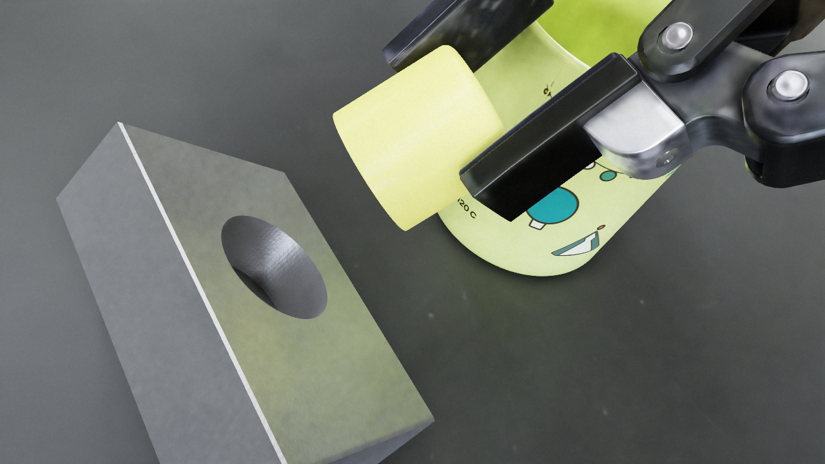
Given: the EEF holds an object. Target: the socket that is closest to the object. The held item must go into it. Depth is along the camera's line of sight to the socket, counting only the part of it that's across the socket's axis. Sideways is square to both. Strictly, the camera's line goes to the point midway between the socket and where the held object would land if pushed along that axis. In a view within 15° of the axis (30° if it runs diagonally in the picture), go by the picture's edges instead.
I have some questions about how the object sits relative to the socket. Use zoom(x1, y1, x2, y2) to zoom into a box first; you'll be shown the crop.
zoom(180, 0, 620, 440)
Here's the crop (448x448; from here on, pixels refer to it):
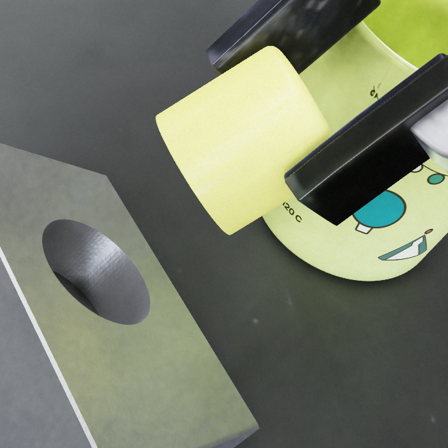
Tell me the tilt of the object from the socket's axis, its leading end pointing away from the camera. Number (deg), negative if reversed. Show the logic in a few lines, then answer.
If it were straight, the object would be seen about 74° from end-on
It's seen about 83° from end-on
Its rear end leans 83 - 74 = 9° farther from the camera, so its leading end points closer to the camera
=> -9
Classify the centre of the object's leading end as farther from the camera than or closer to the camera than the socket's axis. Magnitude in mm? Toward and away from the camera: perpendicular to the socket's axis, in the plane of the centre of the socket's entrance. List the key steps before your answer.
Leading end at (194, 175), socket at (99, 270)
Gap along the axis ≈ 34.3 mm
Pushed straight in, it lands at (96, 271)
Its miss has a component of 3.6 px closer to the camera
Scale that way ≈ 2.08 px/mm
Offset = 3.6 / 2.08 = 1.7 mm
=> 1.7 mm closer
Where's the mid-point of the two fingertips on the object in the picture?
(265, 139)
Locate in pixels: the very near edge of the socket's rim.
(72, 296)
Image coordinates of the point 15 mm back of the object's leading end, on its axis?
(252, 140)
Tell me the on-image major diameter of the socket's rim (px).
135
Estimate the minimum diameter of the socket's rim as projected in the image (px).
67
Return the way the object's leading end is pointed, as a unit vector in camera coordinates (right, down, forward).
[-0.85, 0.51, 0.11]
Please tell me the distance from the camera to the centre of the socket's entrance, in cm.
14.6 cm
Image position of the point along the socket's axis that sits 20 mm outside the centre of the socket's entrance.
(154, 216)
